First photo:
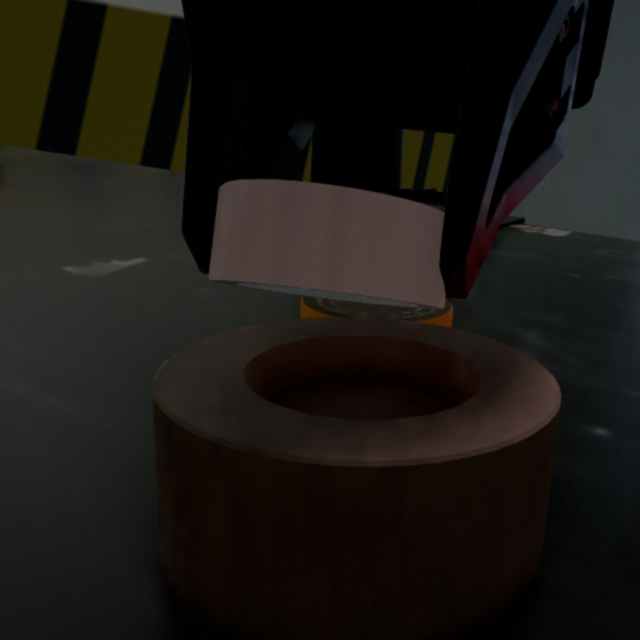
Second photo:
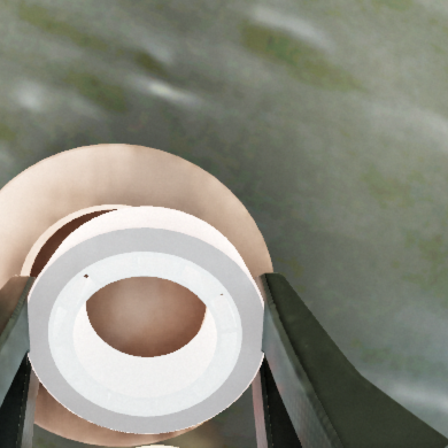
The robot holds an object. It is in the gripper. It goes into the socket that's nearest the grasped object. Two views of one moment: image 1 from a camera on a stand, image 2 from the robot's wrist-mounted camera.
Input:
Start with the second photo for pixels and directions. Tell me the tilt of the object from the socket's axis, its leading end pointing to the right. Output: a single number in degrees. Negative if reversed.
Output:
1

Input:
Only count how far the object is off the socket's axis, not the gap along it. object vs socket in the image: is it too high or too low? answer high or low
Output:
low

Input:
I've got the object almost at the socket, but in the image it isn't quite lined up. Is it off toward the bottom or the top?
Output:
bottom

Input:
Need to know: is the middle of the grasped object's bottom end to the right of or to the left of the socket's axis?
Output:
Right

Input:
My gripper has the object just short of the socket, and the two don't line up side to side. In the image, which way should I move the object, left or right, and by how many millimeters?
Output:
Left, 8 mm

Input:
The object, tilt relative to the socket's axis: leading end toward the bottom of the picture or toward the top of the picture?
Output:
Up

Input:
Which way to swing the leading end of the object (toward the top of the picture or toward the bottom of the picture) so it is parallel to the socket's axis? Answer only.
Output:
Down
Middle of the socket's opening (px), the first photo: (365, 371)
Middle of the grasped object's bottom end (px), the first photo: (329, 295)
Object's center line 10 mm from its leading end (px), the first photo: (335, 243)
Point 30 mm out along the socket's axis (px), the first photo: (372, 218)
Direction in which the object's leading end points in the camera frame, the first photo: [-0.11, 0.99, -0.01]
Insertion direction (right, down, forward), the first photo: [-0.08, 0.95, 0.29]
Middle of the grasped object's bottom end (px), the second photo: (146, 305)
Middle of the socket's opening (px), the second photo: (113, 297)
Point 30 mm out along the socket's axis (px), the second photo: (103, 307)
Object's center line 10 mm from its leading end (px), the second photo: (145, 324)
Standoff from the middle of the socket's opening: 14 mm
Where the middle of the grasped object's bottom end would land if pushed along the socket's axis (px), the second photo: (146, 301)
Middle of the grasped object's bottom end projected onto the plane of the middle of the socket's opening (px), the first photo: (327, 366)
